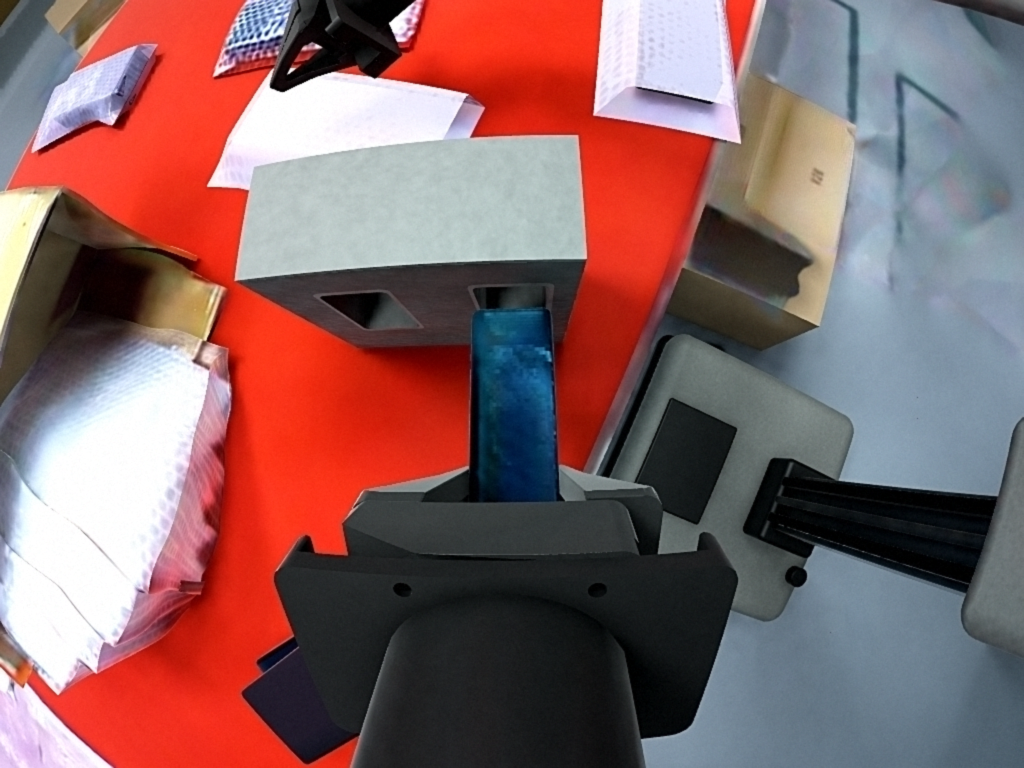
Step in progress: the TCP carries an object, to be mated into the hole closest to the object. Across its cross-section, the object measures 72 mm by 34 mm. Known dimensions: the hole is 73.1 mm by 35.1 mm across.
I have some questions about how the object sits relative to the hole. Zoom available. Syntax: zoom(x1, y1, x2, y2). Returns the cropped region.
zoom(390, 200, 730, 540)
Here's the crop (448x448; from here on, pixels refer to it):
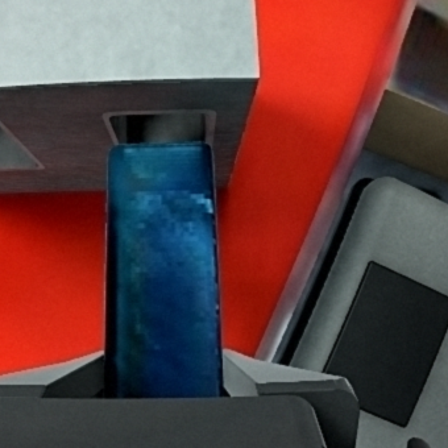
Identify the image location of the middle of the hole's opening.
(163, 142)
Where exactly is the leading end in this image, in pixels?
(164, 187)
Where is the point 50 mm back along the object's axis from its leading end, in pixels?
(166, 320)
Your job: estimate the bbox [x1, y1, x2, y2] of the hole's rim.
[107, 113, 210, 164]
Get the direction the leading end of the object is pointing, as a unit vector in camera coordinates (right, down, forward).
[-0.01, -0.93, 0.36]
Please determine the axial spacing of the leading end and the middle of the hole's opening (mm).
20.6 mm
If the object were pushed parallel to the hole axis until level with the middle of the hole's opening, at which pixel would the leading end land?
(163, 133)
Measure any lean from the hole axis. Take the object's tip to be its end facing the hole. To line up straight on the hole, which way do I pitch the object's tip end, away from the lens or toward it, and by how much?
Toward the lens, 15°
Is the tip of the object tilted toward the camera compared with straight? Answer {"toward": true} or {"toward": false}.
{"toward": false}
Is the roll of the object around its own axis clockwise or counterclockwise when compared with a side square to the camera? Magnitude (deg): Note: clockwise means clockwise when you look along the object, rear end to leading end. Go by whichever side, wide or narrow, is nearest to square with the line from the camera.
counterclockwise, 2°
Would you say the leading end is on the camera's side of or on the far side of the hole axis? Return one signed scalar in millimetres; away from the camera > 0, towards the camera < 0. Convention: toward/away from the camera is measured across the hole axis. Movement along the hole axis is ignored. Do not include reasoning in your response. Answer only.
-12.6
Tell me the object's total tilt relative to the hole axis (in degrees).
15°
